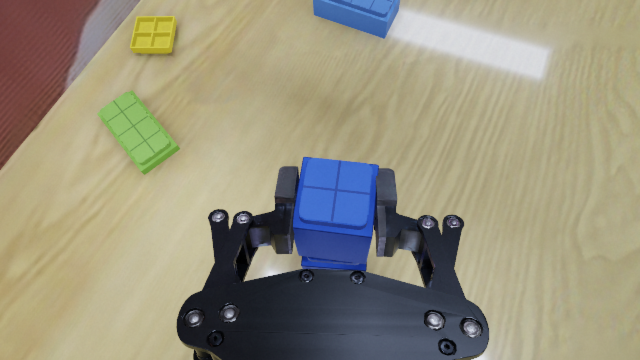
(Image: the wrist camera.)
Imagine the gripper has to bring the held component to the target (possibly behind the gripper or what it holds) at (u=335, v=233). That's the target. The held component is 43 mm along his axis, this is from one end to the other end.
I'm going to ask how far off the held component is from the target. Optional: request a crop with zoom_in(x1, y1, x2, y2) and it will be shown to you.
zoom_in(280, 180, 400, 300)
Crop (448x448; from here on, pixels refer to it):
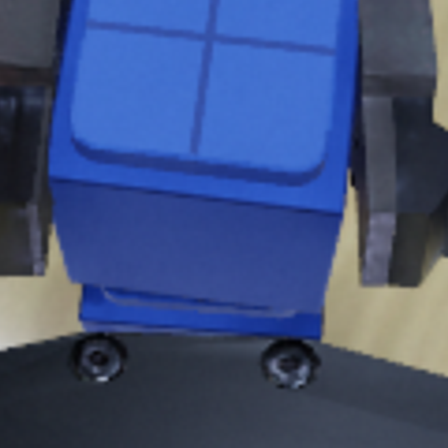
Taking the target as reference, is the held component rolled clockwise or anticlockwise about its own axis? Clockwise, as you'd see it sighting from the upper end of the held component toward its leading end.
clockwise
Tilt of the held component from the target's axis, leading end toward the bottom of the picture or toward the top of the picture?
down
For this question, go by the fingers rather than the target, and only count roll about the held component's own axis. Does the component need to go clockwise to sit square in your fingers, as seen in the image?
No
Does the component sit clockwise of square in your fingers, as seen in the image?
Yes
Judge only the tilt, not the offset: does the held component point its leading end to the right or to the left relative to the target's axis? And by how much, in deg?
left, 0.1°
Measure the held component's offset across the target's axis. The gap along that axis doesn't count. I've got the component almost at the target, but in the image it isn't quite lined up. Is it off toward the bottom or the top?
top
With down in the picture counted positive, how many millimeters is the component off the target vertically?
-2.3 mm
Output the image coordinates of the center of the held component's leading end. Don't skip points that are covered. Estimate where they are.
(209, 177)
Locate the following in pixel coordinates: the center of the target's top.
(208, 201)
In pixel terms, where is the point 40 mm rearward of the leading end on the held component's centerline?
(209, 50)
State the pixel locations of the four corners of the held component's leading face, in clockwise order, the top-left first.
(105, 50), (344, 78), (321, 315), (66, 282)
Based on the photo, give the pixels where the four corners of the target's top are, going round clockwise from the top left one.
(114, 94), (318, 108), (308, 314), (94, 297)
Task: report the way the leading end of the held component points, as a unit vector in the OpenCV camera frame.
[0.03, 0.43, 0.90]
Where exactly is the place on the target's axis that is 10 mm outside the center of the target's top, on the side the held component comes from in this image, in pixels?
(208, 180)
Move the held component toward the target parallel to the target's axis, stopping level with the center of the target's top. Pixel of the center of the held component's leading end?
(209, 183)
